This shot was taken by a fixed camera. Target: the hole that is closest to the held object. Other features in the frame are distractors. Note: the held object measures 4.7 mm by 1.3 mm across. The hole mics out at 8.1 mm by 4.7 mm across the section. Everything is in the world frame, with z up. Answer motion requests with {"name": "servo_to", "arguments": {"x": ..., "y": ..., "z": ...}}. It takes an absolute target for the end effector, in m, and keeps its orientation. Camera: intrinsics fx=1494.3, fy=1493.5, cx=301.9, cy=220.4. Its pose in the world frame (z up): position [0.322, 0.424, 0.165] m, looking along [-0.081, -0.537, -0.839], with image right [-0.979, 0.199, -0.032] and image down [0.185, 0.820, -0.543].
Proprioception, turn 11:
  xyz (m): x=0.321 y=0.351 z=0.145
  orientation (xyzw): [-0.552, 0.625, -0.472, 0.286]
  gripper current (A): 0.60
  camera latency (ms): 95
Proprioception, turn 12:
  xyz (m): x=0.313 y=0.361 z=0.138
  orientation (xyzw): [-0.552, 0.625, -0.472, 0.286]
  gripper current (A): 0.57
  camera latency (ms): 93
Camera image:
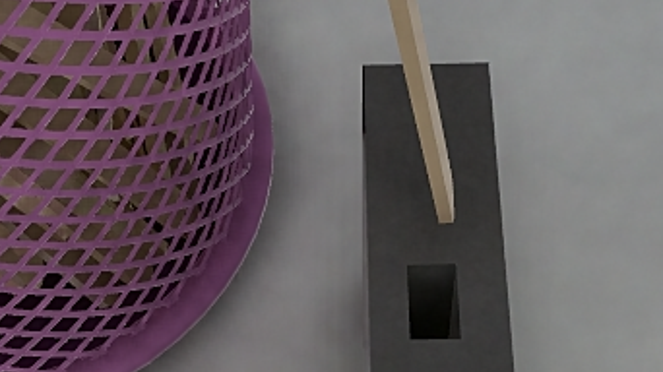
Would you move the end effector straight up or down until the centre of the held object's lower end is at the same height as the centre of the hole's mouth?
{"name": "servo_to", "arguments": {"x": 0.313, "y": 0.361, "z": 0.136}}
